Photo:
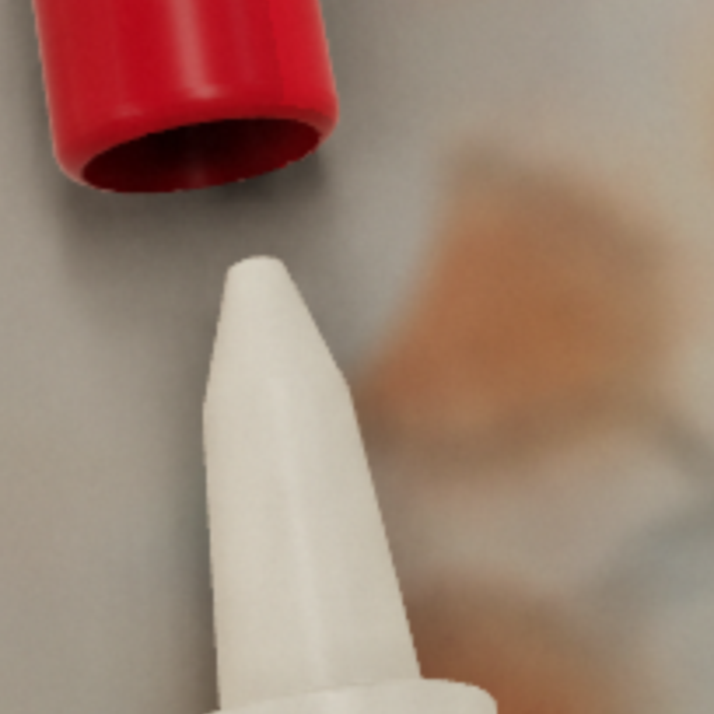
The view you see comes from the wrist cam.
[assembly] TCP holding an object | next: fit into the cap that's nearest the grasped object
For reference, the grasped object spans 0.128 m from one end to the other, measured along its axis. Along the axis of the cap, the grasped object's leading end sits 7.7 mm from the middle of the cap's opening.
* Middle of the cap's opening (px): (201, 155)
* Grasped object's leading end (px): (255, 265)
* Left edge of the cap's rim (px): (80, 176)
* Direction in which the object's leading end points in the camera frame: [-0.14, -0.95, 0.26]
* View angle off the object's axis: 69°
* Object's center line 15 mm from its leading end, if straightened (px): (300, 533)
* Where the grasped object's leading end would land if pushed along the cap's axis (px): (232, 130)
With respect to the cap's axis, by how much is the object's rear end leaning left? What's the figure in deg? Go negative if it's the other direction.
+1
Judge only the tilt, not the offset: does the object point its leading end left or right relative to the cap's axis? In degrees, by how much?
1° right
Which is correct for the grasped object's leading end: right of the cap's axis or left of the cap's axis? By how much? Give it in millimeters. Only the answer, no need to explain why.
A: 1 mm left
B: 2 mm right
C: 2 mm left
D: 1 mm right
B
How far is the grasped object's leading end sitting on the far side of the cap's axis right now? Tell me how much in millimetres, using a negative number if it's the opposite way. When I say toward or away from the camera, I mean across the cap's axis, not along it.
-4
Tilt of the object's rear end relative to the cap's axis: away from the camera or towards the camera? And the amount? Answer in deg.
8° towards
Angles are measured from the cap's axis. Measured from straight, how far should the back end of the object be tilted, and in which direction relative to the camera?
8°, away from the camera
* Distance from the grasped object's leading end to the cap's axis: 5 mm
